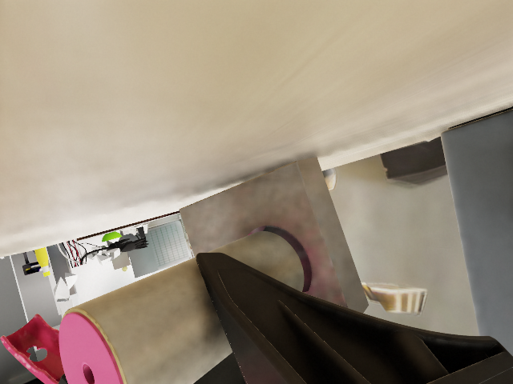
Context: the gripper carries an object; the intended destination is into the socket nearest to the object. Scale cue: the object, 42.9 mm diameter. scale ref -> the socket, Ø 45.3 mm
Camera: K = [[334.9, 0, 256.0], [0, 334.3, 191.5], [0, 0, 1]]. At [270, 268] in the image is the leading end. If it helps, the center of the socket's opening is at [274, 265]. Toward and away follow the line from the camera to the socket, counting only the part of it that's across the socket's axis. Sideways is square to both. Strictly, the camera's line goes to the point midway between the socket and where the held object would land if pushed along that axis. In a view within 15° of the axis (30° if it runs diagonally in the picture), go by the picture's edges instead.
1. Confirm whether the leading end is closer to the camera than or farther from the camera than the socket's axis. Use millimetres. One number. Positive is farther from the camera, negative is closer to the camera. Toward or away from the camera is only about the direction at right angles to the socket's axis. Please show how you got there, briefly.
Leading end at [270, 268], socket at [274, 265]
Gap along the axis ≈ 1.4 mm
Pushed straight in, it lands at [271, 268]
Its miss has a component of 2.9 px farther from the camera
Scale that way ≈ 1.42 px/mm
Offset = 2.9 / 1.42 = 2.0 mm
Answer: 2.0

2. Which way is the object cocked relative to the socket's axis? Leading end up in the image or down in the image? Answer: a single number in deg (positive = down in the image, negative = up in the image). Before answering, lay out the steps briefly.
Leading end at [270, 268]
50 mm back along its center line: [204, 307]
If it were straight, that would be at [207, 308]
The difference has a component of 2.8 px up in the image
At about 2.39 px/mm, that's 2.8 / 2.39 = 1.2 mm
Its rear end leans asin(1.2 / 50) = 1° that way, so its leading end points down in the image
Answer: 1

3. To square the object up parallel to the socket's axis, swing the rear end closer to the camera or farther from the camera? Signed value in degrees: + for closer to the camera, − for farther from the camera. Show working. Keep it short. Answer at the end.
Leading end at [270, 268]
50 mm back along its center line: [204, 307]
If it were straight, that would be at [207, 308]
The difference has a component of 2.3 px farther from the camera
At about 1.51 px/mm, that's 2.3 / 1.51 = 1.5 mm
Its rear end leans asin(1.5 / 50) = 2° that way, so its leading end points closer to the camera
Answer: 2

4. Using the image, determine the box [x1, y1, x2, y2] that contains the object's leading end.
[240, 230, 305, 306]

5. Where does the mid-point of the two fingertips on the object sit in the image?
[194, 288]

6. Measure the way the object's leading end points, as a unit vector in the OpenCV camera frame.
[0.60, -0.15, 0.78]
